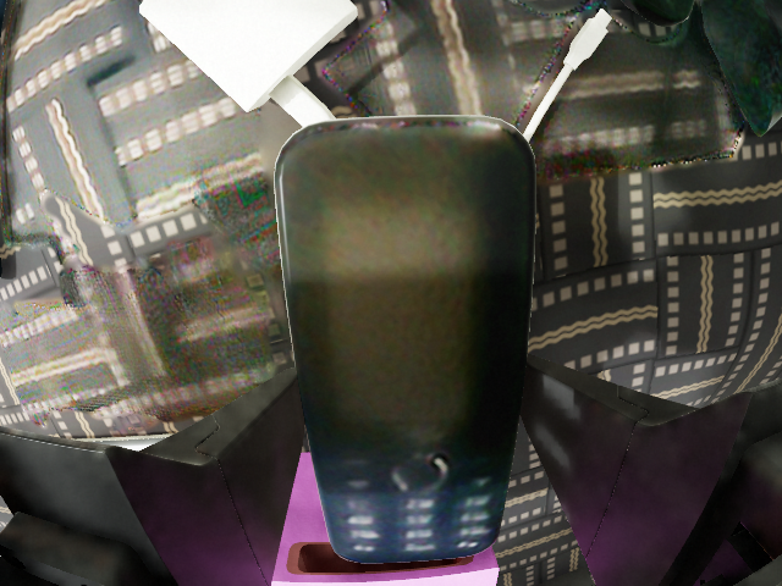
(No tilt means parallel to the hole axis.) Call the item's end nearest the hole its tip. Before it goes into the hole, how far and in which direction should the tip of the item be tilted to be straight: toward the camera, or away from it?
2° toward the camera
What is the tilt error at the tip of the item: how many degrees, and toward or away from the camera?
2° away from the camera
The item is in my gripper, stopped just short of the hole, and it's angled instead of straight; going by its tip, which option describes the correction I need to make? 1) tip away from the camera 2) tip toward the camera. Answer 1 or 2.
2
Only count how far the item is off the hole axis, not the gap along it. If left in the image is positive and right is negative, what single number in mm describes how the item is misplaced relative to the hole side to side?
-12.8 mm
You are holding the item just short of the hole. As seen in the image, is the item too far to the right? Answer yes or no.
Yes
